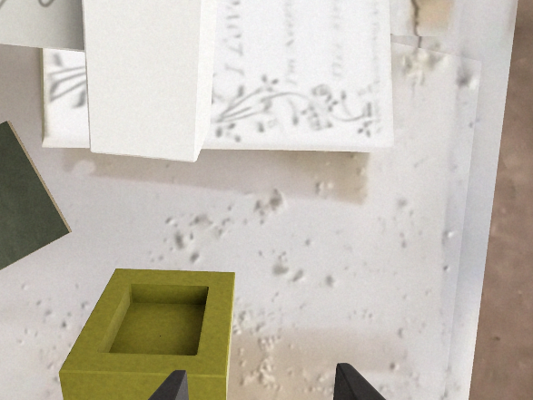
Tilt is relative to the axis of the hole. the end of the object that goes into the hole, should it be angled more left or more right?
right

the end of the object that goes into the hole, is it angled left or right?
left

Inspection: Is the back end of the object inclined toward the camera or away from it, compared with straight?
The back end is inclined 2° toward the camera.

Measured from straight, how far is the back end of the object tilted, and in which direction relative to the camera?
2°, toward the camera

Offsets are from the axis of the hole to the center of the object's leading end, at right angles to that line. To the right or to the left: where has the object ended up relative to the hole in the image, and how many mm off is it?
To the right, 3.2 mm

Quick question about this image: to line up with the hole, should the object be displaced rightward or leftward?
It should be displaced leftward.

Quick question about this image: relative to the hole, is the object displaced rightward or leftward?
It's displaced rightward.

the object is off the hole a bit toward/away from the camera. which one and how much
toward, 7.1 mm

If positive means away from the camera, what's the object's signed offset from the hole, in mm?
-7.1 mm

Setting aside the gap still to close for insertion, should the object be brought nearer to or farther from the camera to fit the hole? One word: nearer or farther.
farther
